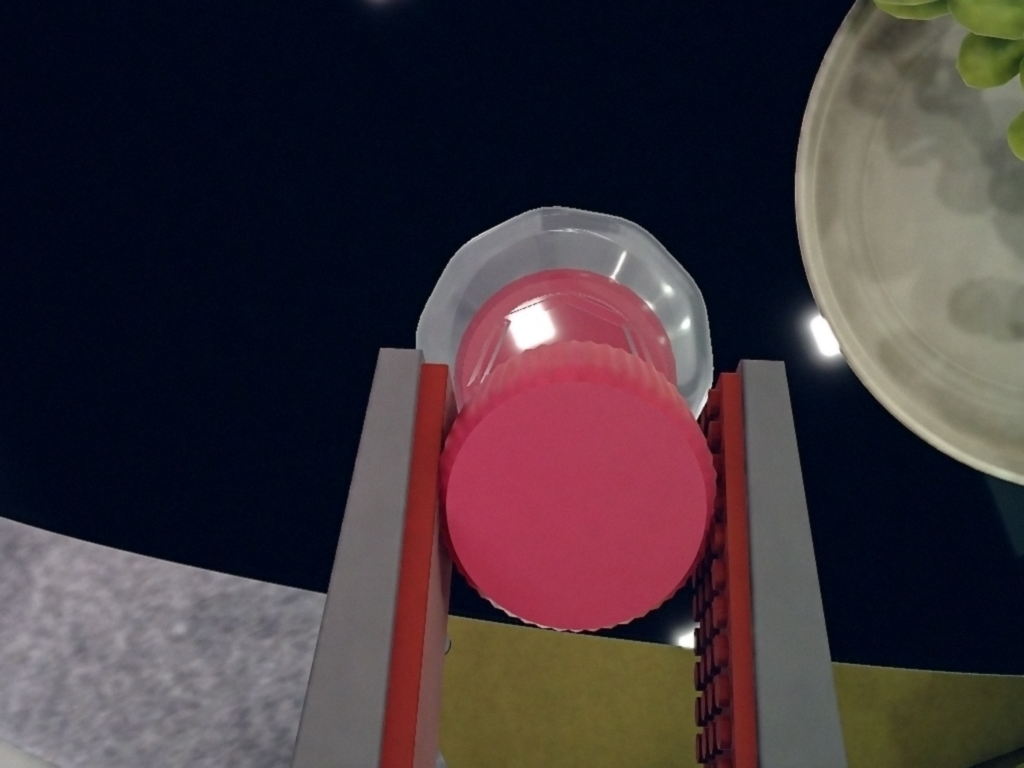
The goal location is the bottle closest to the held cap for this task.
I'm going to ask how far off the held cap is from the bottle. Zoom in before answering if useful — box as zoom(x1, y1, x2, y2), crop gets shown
zoom(340, 280, 820, 760)
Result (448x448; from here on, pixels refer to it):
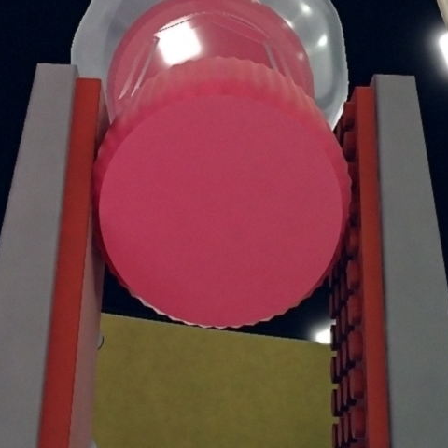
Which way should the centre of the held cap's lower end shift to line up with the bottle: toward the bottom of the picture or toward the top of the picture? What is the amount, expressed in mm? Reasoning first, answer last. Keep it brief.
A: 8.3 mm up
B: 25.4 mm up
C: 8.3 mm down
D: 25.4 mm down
Leading end at [219, 173], bottle at [210, 102]
Gap along the axis ≈ 9.3 mm
Pushed straight on, it lands at [218, 162]
Its miss has a component of 60.3 px toward the bottom of the picture
Scale that way ≈ 7.25 px/mm
Offset = 60.3 / 7.25 = 8.3 mm
=> A
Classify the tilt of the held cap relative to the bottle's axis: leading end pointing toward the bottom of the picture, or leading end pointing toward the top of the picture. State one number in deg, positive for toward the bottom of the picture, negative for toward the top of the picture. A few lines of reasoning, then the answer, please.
Leading end at [219, 173]
10 mm back along its center line: [219, 197]
If it were straight, that would be at [220, 186]
The difference has a component of 10.8 px toward the bottom of the picture
At about 8.43 px/mm, that's 10.8 / 8.43 = 1.3 mm
Its tail end leans asin(1.3 / 10) = 7° that way, so its leading end points toward the top of the picture
=> -7
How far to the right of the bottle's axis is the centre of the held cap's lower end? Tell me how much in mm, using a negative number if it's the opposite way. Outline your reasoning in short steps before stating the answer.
Leading end at [219, 173], bottle at [210, 102]
Gap along the axis ≈ 9.3 mm
Pushed straight on, it lands at [218, 162]
Its miss has a component of 8.4 px right
Scale that way ≈ 7.3 px/mm
Offset = 8.4 / 7.3 = 1.2 mm
=> 1.2
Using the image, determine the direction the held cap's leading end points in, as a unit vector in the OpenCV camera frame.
[0.06, -0.20, 0.98]
